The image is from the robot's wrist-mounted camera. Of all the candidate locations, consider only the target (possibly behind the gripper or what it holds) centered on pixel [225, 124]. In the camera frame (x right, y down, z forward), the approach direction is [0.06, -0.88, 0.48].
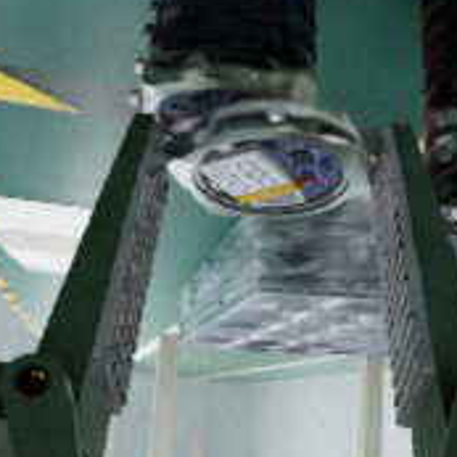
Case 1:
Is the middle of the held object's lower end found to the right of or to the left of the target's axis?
right

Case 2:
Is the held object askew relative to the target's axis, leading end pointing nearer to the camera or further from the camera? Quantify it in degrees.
further, 10°

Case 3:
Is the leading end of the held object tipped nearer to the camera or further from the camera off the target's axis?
further

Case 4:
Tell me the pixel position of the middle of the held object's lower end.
[272, 147]

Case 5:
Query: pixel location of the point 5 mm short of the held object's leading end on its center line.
[271, 165]

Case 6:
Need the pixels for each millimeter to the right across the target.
4.0

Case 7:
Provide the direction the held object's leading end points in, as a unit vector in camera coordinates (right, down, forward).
[0.04, -0.78, 0.62]

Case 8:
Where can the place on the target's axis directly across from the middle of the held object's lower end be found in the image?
[223, 144]

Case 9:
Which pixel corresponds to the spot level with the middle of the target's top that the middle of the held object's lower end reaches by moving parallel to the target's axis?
[273, 127]
